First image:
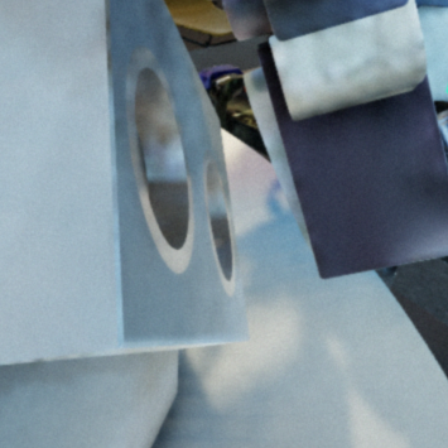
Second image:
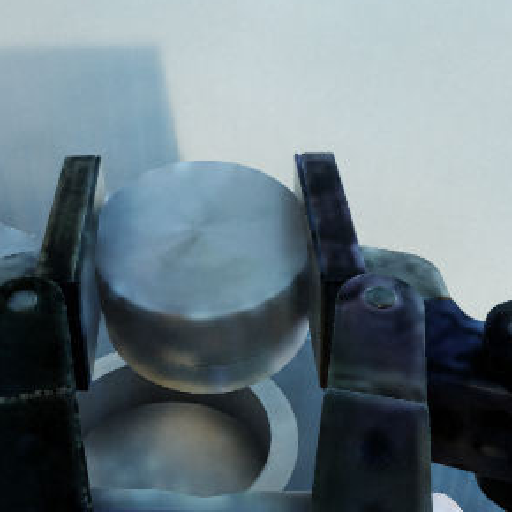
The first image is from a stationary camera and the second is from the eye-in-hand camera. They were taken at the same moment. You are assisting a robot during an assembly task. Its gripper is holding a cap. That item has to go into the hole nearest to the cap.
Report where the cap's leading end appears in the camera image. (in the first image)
[280, 163]
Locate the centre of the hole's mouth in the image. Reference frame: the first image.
[165, 157]
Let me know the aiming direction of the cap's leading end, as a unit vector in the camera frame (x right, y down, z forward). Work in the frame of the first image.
[-0.91, 0.37, 0.19]
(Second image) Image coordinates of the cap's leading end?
[206, 304]
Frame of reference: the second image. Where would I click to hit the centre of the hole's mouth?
[161, 432]
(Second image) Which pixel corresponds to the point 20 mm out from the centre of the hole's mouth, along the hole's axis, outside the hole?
[152, 340]
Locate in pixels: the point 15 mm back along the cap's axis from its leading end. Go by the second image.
[200, 241]
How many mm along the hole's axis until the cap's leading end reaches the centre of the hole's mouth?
24.8 mm
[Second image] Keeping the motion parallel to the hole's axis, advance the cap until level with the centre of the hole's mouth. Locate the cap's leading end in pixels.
[216, 418]
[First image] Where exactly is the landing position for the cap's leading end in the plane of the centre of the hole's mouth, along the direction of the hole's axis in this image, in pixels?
[159, 184]
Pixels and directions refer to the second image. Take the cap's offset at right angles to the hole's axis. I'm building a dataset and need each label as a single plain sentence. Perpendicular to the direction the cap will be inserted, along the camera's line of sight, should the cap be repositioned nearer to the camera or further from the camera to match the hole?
It should be repositioned nearer to the camera.
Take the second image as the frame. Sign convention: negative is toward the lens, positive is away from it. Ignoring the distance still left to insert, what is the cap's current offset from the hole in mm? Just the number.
2.4
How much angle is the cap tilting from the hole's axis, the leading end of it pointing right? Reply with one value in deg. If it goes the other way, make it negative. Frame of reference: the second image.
1
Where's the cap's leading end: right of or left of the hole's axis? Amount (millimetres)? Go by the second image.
Right, 10.6 mm
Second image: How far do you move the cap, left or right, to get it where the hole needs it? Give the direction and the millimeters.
10.6 mm left
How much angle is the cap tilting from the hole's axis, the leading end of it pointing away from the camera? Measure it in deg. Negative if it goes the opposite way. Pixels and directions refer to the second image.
11
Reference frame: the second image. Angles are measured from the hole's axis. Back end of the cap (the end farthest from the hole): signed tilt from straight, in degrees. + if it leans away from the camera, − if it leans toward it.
-11°
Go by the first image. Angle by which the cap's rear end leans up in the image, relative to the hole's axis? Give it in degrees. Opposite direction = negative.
11
